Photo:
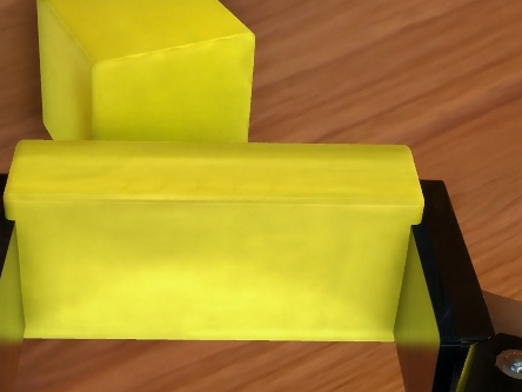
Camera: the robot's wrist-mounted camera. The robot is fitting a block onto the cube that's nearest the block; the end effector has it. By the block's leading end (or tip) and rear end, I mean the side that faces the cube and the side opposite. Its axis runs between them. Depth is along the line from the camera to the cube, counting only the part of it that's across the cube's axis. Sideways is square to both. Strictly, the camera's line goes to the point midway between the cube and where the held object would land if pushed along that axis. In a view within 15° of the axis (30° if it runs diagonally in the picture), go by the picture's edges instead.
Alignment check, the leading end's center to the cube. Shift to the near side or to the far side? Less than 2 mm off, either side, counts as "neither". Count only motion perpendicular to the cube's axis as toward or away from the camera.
near side

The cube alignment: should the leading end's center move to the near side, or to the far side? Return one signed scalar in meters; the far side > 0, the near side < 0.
-0.0078

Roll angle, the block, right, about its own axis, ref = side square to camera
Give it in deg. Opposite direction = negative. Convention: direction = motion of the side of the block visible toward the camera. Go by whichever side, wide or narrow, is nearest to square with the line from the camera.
2

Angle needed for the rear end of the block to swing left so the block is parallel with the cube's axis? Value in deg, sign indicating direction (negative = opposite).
-22

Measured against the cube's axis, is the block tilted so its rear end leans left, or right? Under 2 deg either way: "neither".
left

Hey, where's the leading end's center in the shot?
(211, 213)

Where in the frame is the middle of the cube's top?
(174, 124)

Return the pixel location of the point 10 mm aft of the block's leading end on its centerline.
(212, 253)

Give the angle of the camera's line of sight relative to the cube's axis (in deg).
39

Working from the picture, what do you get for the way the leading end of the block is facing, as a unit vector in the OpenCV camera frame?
[0.00, -0.58, 0.82]

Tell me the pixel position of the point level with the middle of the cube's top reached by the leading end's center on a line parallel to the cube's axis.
(176, 168)

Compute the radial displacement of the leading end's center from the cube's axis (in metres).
0.0089
